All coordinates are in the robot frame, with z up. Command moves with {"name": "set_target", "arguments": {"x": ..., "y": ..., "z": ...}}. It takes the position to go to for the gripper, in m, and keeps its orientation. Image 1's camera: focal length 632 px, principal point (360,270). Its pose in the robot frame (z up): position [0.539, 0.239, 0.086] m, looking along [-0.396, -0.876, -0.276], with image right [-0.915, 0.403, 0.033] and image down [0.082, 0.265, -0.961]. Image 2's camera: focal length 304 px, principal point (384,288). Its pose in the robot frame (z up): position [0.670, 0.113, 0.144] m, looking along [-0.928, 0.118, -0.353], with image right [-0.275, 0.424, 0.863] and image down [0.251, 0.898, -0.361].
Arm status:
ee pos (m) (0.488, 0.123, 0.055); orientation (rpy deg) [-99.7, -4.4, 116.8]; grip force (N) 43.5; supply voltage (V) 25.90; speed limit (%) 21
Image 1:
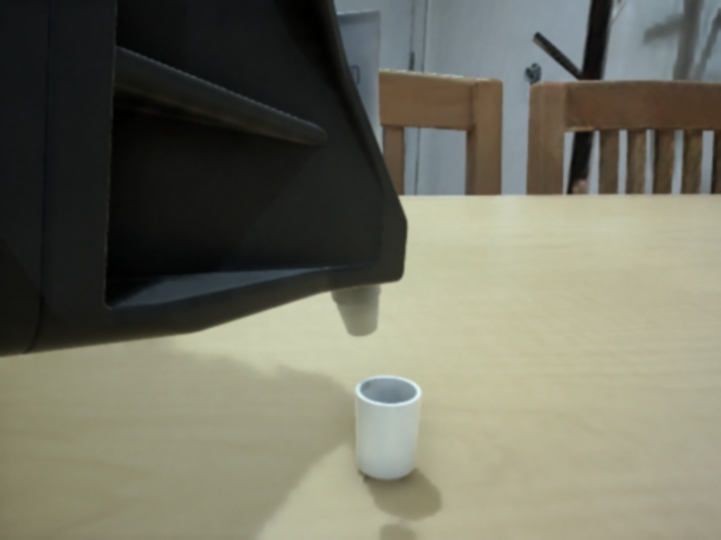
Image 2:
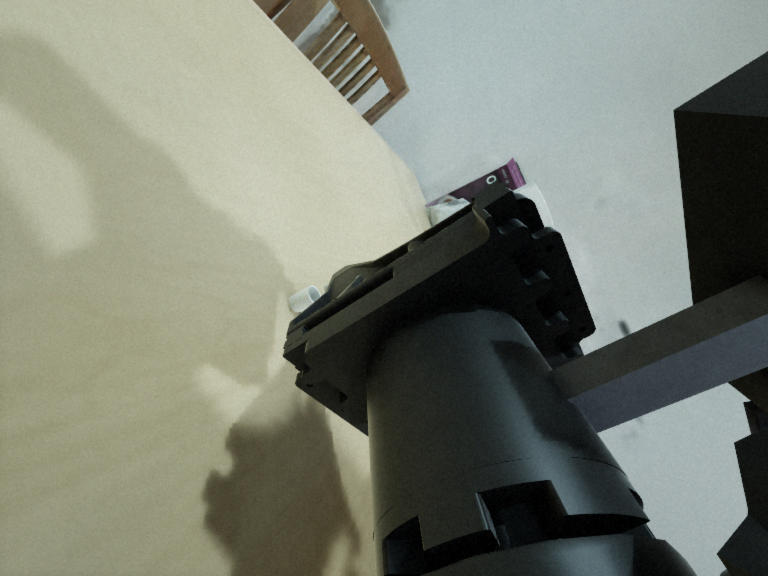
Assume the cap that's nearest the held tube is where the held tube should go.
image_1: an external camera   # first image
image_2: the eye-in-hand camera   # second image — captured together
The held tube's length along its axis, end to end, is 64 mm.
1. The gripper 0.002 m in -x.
{"name": "set_target", "arguments": {"x": 0.486, "y": 0.123, "z": 0.055}}
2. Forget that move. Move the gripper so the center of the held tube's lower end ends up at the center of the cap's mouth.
{"name": "set_target", "arguments": {"x": 0.481, "y": 0.123, "z": 0.040}}
